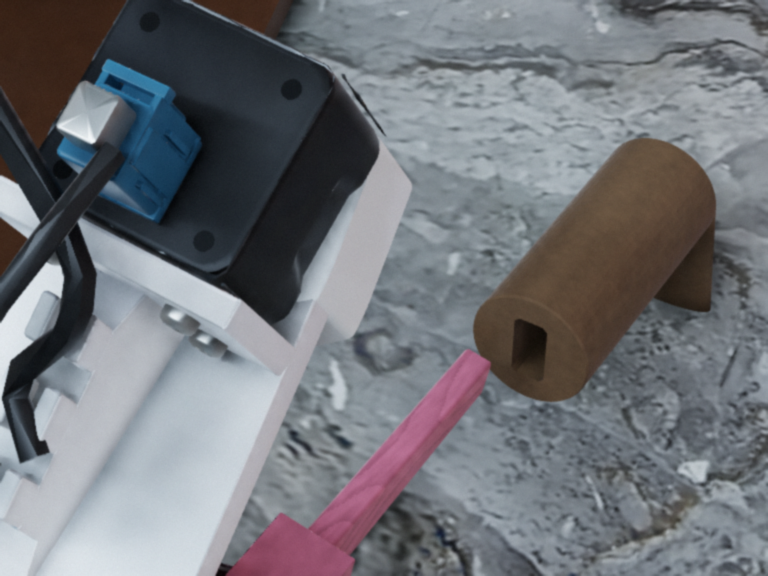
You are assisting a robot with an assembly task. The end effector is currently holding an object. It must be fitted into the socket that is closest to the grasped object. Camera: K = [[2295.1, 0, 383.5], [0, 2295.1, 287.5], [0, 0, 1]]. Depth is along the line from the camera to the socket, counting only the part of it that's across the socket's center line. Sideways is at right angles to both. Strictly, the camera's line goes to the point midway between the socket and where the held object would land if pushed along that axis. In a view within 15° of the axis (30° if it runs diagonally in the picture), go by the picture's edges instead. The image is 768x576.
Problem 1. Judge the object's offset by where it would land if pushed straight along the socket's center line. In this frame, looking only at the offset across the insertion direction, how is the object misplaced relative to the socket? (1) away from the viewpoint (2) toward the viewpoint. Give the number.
1

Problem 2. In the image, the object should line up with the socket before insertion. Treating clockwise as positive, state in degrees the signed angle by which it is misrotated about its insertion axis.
+12°

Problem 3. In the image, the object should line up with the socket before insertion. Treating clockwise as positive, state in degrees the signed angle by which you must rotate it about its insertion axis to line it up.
-12°

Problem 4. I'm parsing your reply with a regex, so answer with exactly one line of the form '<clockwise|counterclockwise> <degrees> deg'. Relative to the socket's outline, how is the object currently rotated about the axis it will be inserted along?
clockwise 12 deg

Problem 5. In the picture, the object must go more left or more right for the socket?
More right
